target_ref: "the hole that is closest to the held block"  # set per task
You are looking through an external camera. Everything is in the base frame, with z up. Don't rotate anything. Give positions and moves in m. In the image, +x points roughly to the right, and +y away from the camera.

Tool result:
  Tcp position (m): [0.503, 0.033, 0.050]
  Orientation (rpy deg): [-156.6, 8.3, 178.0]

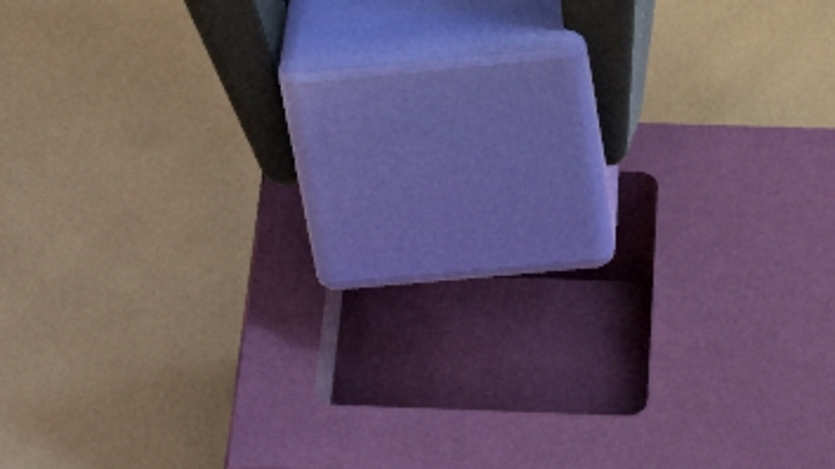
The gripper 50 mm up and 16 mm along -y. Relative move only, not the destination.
[0.000, -0.016, 0.050]
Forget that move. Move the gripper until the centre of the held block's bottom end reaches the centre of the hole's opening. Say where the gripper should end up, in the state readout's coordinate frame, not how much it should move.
[0.505, 0.029, 0.042]
